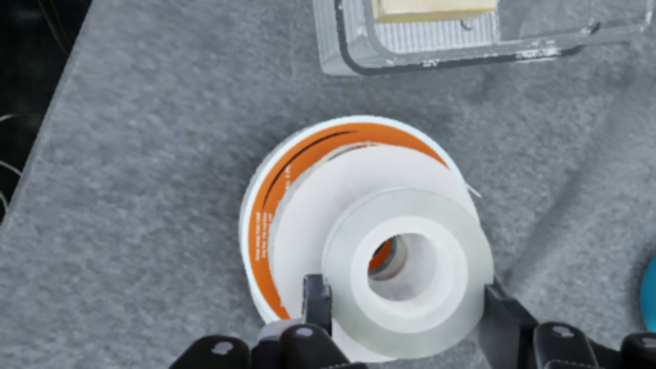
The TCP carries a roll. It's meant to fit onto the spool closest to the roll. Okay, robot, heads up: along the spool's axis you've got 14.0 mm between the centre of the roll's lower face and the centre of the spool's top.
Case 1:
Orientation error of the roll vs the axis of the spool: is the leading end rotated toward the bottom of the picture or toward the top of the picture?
down

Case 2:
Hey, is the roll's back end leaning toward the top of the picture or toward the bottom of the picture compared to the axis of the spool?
up

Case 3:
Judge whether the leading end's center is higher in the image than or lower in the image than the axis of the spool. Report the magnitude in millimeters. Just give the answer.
0.2 mm lower
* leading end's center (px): (398, 264)
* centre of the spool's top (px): (383, 255)
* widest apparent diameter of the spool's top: 220 px
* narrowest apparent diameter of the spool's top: 204 px
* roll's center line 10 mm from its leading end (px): (403, 269)
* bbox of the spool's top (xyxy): [273, 145, 482, 362]
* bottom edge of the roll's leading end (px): (398, 341)
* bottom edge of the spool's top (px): (382, 362)
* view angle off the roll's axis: 14°
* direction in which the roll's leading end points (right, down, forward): [-0.03, -0.02, 1.00]
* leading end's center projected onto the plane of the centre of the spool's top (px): (384, 255)
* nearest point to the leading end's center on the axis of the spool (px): (396, 263)
